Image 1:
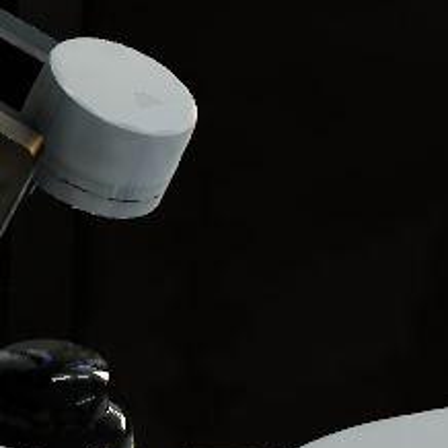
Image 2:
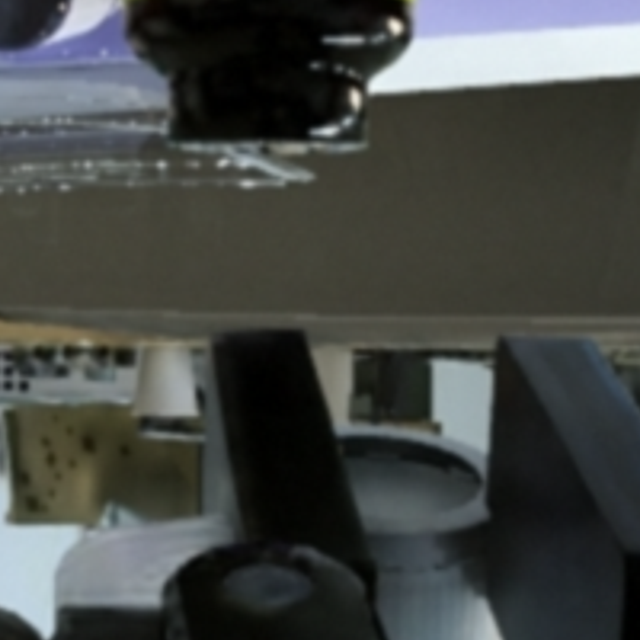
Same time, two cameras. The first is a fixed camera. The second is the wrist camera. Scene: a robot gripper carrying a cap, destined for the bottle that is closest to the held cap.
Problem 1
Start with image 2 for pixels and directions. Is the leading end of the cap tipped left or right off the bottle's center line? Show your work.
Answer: Leading end at (378, 474)
10 mm back along its center line: (372, 589)
If it were straight, that would be at (378, 602)
The difference has a component of 4.9 px left
At about 12.61 px/mm, that's 4.9 / 12.61 = 0.4 mm
Its back end leans asin(0.4 / 10) = 2° that way, so its leading end points right
Answer: right
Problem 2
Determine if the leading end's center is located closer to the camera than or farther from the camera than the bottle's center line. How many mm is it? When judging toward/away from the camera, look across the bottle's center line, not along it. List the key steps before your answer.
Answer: Image 2: leading end at (378, 474), bottle at (267, 144)
Image 1: leading end at (85, 167), bottle at (48, 369)
Let g be the gap along the axis, d the offset away from image 2's camera, and s the offset to the right in image 2
s ≈ 8.9 mm
In image 2 it looks 26.2 mm out along the axis: 1.0 g + 0.1 d = 26.2
In image 1 it looks 3.9 mm across the axis (right is positive): 0.99 d + 0.13 s = 3.9
Solving: g = 25.9 mm, d = 2.8 mm
Answer: farther, 2.8 mm
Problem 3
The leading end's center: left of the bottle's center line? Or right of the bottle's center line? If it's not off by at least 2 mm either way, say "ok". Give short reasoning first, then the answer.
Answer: Leading end at (378, 474), bottle at (267, 144)
Gap along the axis ≈ 26.1 mm
Pushed straight on, it lands at (378, 148)
Its miss has a component of 110.5 px right
Scale that way ≈ 12.48 px/mm
Offset = 110.5 / 12.48 = 8.9 mm
Answer: right
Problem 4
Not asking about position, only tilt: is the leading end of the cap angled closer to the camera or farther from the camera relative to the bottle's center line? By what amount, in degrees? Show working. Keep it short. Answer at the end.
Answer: If it were straight, the cap would be seen about 93° from end-on
It's seen about 113° from end-on
Its back end leans 113 - 93 = 20° farther from the camera, so its leading end points closer to the camera
Answer: closer, 20°
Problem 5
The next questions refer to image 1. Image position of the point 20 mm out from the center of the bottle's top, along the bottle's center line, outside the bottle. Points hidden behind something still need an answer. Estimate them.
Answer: (52, 237)
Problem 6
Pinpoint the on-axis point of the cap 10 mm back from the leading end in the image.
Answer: (113, 108)
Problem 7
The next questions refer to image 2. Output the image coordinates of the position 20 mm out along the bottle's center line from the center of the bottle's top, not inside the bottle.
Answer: (266, 396)
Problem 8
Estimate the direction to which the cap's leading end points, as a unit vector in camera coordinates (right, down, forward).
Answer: [0.01, -0.97, -0.24]
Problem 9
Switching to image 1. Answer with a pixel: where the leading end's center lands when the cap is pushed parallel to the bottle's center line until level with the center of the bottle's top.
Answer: (78, 339)
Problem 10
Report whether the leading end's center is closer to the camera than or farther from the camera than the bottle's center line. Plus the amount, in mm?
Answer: farther, 8.4 mm
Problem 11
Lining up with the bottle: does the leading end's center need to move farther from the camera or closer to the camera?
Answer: closer
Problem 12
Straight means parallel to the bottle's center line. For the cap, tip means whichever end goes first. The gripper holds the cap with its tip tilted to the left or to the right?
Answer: The tip is tilted to the left.
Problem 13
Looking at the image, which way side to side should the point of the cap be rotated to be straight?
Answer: Right
